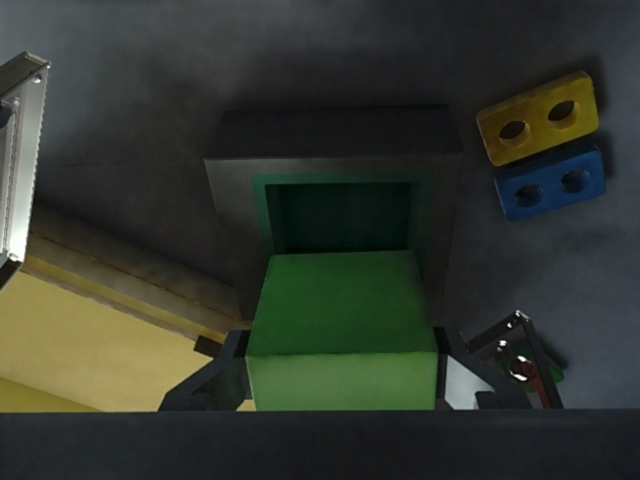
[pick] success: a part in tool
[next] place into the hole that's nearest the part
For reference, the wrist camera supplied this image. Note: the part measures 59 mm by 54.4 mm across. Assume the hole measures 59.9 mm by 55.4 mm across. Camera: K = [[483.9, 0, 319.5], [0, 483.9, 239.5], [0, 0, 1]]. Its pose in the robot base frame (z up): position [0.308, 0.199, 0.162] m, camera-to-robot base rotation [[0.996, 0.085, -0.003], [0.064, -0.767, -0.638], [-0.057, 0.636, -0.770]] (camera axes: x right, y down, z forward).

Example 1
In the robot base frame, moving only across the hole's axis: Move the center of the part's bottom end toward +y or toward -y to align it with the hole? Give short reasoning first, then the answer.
Move to the right ≈ -1.2 mm, along [1.00, 0.08, 0.00]
Move away from the viewer ≈ -29.1 mm, along [0.08, -1.00, 0.00]
y: -1.2 × 0.08 + -29.1 × -1.0 = 29.0 mm
So: +y
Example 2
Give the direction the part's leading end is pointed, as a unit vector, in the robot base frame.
[0.00, -0.19, -0.98]
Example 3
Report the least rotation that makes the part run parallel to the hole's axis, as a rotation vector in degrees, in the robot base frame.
[11, 0, 0]
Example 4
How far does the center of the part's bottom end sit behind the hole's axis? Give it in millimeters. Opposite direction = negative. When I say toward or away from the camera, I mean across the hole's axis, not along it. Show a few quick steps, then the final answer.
Leading end at (344, 305), hole at (343, 238)
Gap along the axis ≈ 10.6 mm
Pushed straight in, it lands at (344, 288)
Its miss has a component of 49.2 px away from the viewer
Scale that way ≈ 1.69 px/mm
Offset = 49.2 / 1.69 = 29.1 mm
So: 29.1
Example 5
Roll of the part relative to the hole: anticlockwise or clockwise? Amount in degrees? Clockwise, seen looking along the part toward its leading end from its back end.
Anticlockwise, 1°
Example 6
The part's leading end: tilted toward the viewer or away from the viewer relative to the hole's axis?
Away
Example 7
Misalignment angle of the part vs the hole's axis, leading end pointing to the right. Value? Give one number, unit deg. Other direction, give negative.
-1
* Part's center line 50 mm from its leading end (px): (344, 390)
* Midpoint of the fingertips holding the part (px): (342, 341)
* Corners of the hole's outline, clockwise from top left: (264, 184), (421, 181), (411, 286), (279, 286)
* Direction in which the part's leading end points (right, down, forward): [0.04, -0.48, 0.88]
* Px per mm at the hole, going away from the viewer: 1.8
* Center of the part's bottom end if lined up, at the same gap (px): (342, 255)
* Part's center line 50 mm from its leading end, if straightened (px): (341, 408)
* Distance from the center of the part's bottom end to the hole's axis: 29.1 mm
